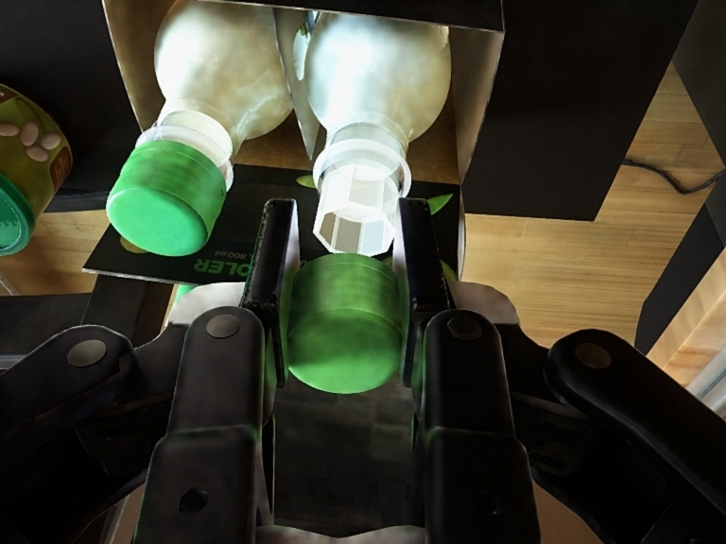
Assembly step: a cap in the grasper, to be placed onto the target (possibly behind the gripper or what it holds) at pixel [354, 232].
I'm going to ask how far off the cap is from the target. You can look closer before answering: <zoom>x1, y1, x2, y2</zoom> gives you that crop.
<zoom>190, 180, 480, 470</zoom>
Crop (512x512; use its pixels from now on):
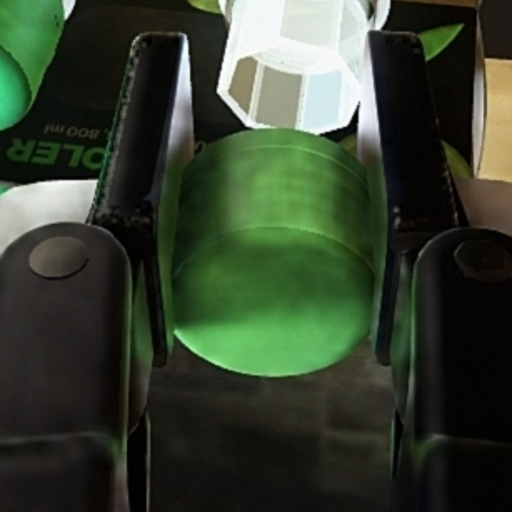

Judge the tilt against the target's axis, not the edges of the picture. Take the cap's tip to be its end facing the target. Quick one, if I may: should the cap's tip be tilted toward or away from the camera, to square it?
Toward

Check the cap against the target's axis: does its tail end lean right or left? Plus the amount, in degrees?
Right, 4.6 degrees

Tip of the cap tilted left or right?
Left
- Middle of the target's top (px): [289, 91]
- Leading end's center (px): [275, 208]
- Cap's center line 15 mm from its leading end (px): [273, 295]
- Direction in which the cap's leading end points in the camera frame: [-0.01, -0.63, 0.77]
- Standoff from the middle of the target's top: 19.9 mm
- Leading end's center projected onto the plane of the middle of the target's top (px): [291, 93]
